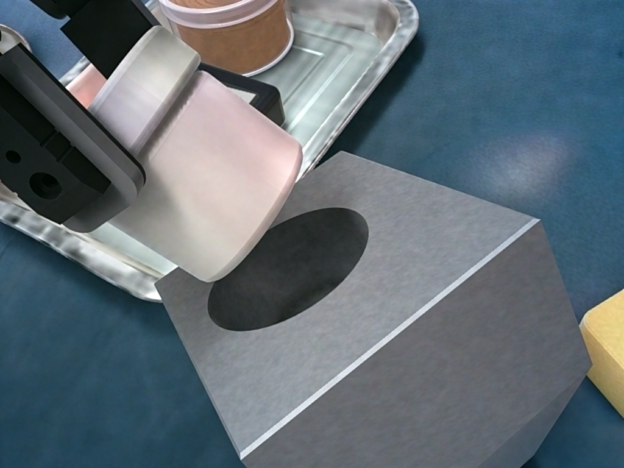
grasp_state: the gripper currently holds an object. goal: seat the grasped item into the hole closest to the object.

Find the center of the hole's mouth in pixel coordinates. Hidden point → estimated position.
(285, 263)
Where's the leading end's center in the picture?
(255, 214)
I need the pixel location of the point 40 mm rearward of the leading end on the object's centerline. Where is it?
(131, 129)
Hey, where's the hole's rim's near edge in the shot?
(312, 305)
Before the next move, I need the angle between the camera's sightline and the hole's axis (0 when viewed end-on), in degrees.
61.7 degrees
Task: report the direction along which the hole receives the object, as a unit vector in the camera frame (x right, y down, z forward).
[0.46, 0.76, 0.46]
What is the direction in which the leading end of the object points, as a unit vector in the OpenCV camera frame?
[0.78, 0.54, 0.32]
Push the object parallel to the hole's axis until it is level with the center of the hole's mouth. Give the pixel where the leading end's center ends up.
(284, 259)
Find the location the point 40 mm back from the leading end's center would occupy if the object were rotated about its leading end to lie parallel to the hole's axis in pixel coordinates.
(176, 90)
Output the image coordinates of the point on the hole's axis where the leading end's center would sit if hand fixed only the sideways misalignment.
(256, 218)
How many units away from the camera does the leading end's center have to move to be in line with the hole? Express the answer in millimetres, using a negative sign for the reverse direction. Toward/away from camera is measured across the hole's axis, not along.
-3
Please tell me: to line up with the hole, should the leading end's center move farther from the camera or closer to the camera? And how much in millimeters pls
Closer, 3 mm
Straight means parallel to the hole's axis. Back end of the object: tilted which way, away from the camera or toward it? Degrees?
Away from the camera, 8.8°
